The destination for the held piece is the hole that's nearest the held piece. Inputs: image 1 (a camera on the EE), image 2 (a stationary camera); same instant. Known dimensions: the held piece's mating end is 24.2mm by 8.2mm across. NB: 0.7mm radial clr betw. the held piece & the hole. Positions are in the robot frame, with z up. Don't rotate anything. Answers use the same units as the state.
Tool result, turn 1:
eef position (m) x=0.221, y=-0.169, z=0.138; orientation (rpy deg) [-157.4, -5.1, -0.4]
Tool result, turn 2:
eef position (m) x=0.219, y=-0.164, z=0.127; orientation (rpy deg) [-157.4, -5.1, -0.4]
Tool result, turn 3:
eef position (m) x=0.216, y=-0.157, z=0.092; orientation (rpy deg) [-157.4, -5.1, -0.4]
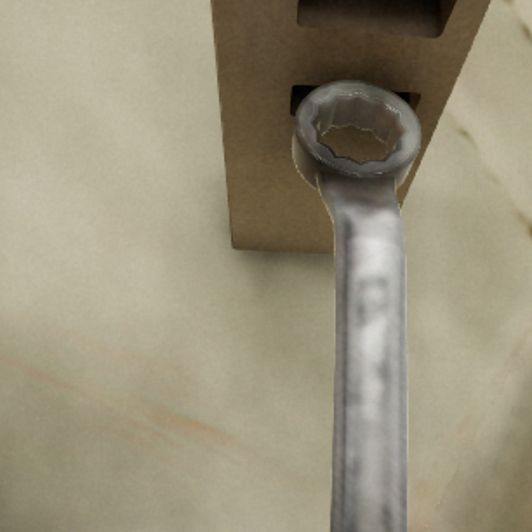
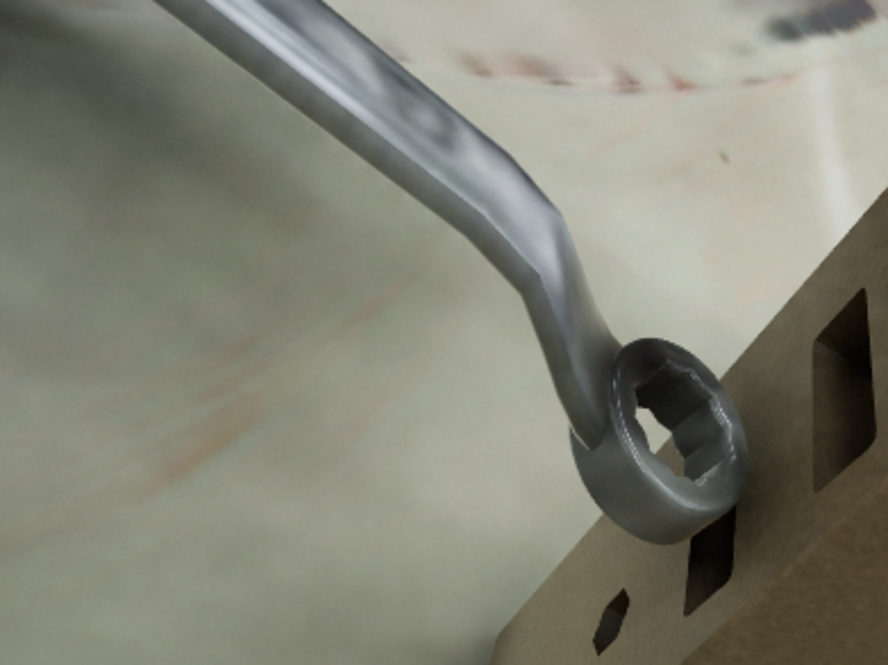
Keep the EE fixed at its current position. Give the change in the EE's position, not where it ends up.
x=0.000, y=0.000, z=0.000
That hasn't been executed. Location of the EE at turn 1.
x=0.221, y=-0.169, z=0.138
